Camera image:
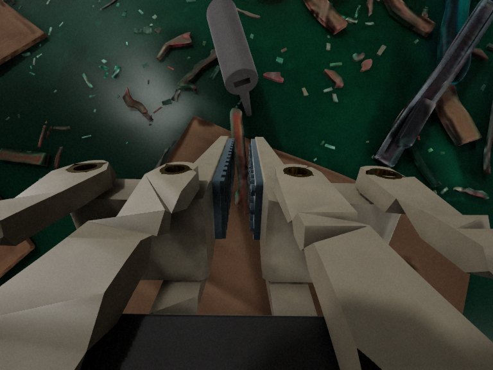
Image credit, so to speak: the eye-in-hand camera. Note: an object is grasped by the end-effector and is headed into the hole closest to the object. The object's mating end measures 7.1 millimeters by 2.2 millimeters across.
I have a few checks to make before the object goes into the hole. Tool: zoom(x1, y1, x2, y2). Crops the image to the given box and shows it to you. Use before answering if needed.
zoom(160, 60, 290, 190)
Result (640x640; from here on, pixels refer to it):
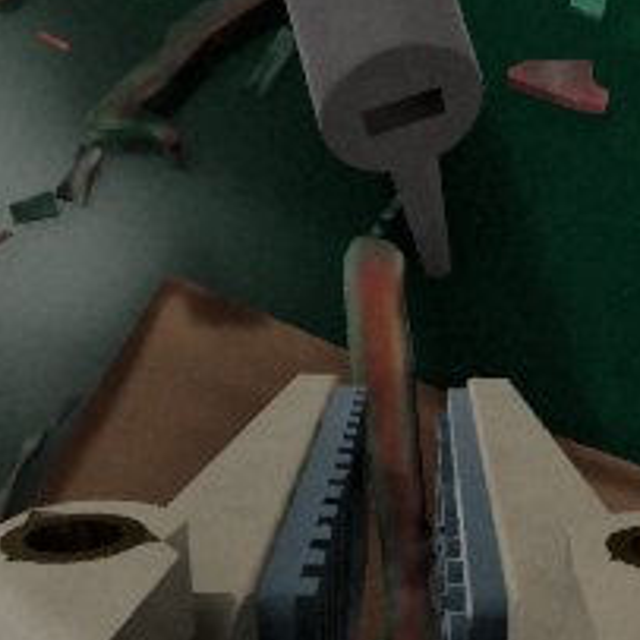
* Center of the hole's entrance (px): [403, 112]
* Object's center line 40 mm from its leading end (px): [407, 595]
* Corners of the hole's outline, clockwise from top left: [359, 112], [440, 86], [445, 112], [366, 138]
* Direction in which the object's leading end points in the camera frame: [-0.11, -0.99, 0.05]
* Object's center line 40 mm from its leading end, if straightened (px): [461, 573]
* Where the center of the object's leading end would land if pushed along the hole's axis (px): [352, 174]

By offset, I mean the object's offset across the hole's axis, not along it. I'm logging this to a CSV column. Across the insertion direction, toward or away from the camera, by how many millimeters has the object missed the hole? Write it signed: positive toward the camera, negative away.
-6.8

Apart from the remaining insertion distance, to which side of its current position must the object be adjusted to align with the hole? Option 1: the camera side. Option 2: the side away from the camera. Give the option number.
1

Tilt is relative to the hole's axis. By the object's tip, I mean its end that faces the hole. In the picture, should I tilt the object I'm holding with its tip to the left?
Yes

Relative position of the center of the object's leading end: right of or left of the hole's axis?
Left

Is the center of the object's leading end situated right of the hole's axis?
No

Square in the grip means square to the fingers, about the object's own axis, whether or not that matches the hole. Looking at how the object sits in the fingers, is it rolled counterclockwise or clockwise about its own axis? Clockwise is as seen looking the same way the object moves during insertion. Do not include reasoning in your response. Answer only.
Counterclockwise

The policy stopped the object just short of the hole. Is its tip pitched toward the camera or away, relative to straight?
Its tip is pitched toward the camera.

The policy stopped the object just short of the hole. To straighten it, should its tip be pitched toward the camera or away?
Its tip should be pitched away from the camera.
